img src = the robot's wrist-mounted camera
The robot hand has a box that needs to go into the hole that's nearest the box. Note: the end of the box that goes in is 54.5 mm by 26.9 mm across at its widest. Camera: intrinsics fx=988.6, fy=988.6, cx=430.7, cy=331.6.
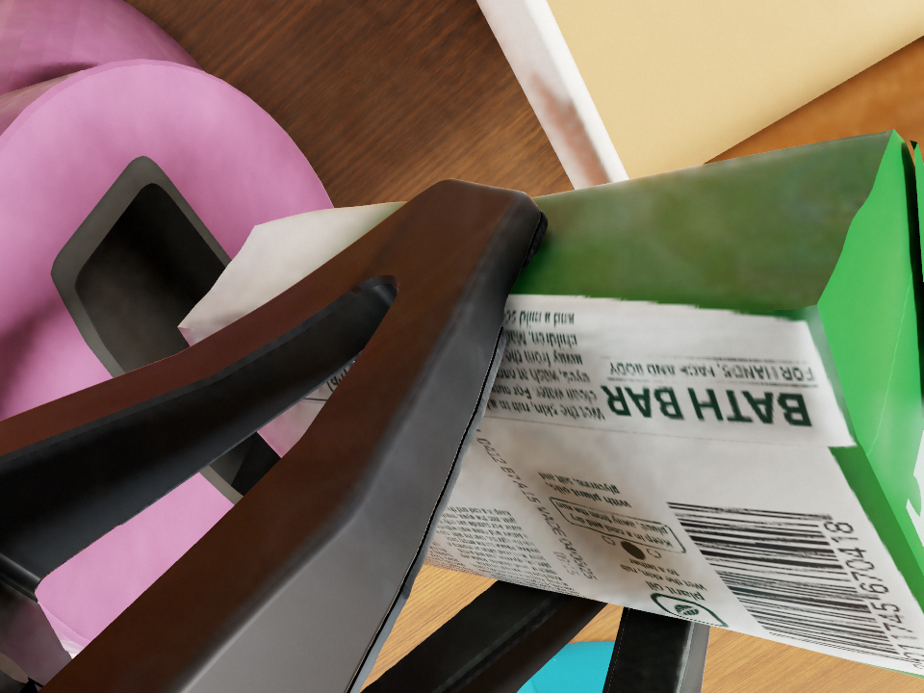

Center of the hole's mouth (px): (212,358)
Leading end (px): (327,400)
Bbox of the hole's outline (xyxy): [77, 186, 312, 507]
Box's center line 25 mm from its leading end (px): (450,407)
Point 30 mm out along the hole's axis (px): (364,346)
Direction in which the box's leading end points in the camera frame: [-0.72, 0.01, 0.70]
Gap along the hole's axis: 25.0 mm
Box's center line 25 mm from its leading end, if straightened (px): (477,392)
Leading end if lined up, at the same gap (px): (336,348)
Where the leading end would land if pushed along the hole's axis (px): (201,406)
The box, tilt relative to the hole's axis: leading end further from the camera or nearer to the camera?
Further
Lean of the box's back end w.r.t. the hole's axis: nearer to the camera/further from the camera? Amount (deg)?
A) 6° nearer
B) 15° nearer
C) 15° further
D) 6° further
B
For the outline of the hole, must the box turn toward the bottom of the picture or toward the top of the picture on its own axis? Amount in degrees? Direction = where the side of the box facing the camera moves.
0°
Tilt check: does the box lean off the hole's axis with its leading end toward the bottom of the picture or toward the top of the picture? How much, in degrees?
4° up
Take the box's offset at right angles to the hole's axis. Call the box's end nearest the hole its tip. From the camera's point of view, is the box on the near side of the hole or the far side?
The near side.
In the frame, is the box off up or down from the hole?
down
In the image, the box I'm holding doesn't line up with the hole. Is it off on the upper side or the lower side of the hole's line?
lower
